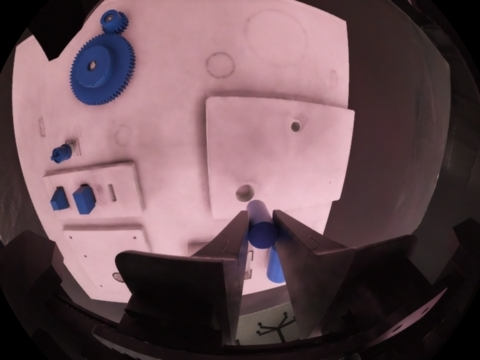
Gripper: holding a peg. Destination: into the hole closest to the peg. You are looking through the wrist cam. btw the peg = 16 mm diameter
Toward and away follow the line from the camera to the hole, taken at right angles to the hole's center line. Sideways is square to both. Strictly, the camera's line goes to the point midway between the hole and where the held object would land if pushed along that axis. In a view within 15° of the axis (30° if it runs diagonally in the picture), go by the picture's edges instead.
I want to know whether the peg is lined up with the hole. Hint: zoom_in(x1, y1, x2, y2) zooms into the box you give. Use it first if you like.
zoom_in(220, 170, 340, 290)
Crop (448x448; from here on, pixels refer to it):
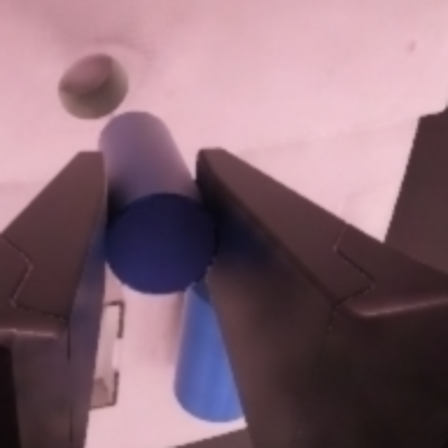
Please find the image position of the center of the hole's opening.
[94, 87]
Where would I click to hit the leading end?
[135, 147]
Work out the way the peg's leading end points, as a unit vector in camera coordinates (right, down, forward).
[0.01, -0.12, 0.99]
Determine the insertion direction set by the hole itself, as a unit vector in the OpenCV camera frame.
[-0.24, -0.38, 0.90]
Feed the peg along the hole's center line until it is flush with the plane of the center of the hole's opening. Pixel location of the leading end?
[103, 95]
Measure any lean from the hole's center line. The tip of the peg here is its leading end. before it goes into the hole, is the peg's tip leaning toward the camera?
no
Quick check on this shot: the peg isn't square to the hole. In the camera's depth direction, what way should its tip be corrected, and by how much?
Toward the camera, 21°
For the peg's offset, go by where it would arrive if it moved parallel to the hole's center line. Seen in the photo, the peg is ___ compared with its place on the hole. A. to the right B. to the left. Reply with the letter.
A
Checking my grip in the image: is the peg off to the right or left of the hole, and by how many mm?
Right, 1 mm
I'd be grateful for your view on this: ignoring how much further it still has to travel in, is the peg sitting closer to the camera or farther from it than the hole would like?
farther
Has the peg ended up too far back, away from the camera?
Yes
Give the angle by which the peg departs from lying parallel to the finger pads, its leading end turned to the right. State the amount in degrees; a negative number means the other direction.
0
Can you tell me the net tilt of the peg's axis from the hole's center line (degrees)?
21°
